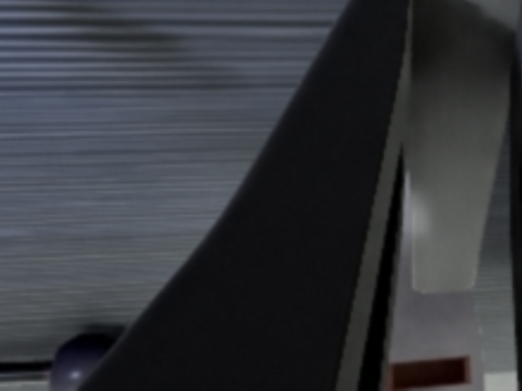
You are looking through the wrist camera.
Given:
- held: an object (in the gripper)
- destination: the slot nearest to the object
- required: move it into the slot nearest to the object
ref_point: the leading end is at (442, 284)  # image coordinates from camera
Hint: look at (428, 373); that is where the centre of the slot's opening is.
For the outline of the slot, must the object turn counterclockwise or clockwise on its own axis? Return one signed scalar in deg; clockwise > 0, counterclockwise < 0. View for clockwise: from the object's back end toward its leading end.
-2
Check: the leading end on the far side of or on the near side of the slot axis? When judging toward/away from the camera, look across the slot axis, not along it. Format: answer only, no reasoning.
Far side
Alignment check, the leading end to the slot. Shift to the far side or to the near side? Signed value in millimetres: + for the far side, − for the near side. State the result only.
-3.6
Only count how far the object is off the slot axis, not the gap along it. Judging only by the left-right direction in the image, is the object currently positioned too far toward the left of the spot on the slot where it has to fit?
No
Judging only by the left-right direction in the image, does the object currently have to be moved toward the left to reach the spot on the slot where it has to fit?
Yes
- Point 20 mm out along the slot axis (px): (435, 311)
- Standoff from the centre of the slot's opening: 19.2 mm
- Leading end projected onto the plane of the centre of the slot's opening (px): (436, 346)
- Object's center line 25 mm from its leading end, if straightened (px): (453, 183)
